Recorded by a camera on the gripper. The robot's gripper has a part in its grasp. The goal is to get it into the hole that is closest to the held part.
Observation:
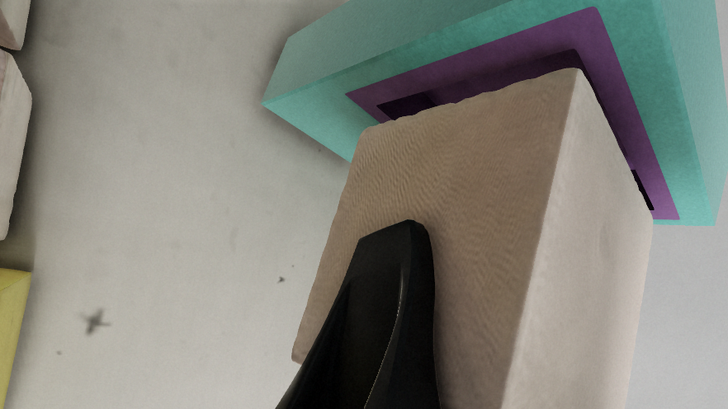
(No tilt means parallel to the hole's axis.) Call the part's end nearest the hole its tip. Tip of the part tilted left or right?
Left

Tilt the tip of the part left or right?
Right

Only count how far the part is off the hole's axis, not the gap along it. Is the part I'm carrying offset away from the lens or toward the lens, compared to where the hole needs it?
It's offset toward the lens.

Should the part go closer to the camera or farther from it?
Farther

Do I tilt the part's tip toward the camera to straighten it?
Yes.

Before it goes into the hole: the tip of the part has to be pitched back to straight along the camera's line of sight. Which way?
Toward the lens
